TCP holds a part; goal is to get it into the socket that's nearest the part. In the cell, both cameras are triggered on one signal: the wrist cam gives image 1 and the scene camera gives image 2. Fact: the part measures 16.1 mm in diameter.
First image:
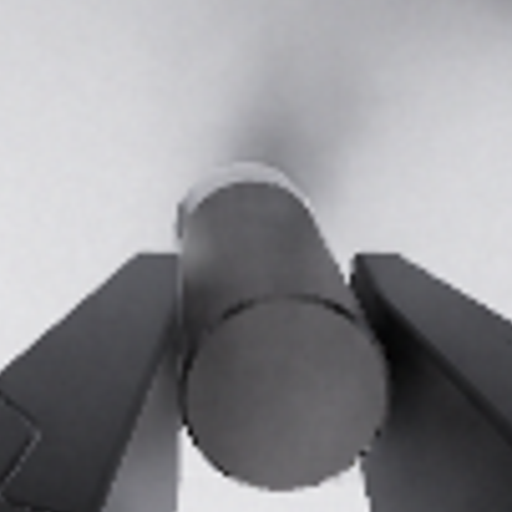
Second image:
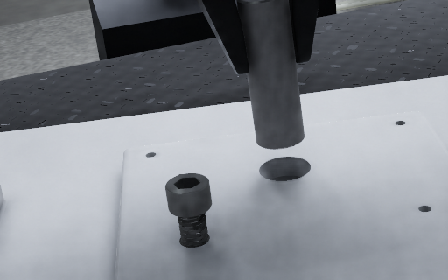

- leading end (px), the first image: (250, 248)
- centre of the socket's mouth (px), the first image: (244, 232)
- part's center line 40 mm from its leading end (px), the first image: (276, 358)
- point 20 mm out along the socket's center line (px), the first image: (249, 258)
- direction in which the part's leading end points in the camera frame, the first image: [-0.04, -0.18, 0.98]
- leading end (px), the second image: (280, 140)
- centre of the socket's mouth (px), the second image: (284, 168)
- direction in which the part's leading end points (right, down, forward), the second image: [0.14, 0.92, 0.36]
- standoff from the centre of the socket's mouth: 10.4 mm
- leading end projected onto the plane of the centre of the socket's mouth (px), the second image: (283, 167)
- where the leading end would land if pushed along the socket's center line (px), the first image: (248, 235)
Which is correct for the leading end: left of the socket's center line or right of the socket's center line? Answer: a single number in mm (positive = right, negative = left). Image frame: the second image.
-0.5
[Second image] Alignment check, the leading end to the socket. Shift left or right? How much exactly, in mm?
right, 0.5 mm
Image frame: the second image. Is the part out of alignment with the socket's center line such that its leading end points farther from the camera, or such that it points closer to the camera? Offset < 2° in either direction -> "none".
closer
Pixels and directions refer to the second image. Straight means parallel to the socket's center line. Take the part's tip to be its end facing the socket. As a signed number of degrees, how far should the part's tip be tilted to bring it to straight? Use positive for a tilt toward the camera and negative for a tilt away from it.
-4°
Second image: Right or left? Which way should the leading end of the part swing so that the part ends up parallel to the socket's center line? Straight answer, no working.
left
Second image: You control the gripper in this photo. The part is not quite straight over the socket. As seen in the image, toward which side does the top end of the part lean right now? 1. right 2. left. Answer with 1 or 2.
2
